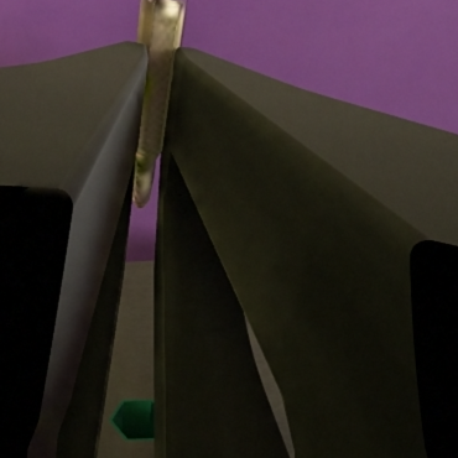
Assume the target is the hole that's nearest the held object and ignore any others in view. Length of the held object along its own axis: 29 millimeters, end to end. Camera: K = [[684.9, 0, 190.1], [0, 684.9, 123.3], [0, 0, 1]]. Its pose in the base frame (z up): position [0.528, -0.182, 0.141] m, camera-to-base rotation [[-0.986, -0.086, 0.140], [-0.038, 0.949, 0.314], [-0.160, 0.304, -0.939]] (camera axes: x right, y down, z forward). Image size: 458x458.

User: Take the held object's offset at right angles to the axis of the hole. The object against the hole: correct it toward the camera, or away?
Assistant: toward the camera
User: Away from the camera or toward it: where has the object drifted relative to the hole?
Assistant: Away from it
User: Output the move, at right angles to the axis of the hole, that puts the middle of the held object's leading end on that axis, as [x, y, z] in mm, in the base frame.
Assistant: [-3.2, 0.2, 2.4]
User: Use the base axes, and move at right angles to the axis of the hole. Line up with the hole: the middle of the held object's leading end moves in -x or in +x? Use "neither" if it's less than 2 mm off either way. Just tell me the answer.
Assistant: -x
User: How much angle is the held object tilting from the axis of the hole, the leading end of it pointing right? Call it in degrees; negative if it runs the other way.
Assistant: -2
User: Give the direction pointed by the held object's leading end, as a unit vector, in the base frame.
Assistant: [0.13, 0.97, -0.22]
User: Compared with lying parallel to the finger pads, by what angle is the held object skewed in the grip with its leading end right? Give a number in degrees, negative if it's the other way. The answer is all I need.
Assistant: 0
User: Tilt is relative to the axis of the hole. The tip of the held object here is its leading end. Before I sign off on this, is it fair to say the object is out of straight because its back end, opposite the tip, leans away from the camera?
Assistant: No
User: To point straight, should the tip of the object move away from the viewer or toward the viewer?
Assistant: toward
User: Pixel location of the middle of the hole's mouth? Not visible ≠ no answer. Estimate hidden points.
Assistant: [140, 419]
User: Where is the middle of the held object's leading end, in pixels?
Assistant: [139, 205]
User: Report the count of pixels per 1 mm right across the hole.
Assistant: 7.1
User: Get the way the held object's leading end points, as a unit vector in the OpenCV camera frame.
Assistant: [-0.13, 0.84, 0.53]
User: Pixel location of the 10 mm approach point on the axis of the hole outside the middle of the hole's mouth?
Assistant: [145, 360]
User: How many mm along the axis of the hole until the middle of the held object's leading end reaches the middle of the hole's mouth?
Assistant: 31.9 mm
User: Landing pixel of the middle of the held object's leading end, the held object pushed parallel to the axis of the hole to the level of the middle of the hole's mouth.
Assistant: [122, 403]
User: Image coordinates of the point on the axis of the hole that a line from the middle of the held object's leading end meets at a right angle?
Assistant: [159, 217]
